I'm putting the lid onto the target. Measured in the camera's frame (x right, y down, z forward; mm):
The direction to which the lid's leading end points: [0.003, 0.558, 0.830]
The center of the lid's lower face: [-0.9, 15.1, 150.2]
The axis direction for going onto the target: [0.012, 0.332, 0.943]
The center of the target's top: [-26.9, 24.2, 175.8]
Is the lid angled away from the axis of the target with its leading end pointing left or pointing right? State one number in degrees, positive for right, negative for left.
0
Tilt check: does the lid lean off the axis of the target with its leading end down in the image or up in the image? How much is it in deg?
down, 15°
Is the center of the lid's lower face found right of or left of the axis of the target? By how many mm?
right, 26.3 mm
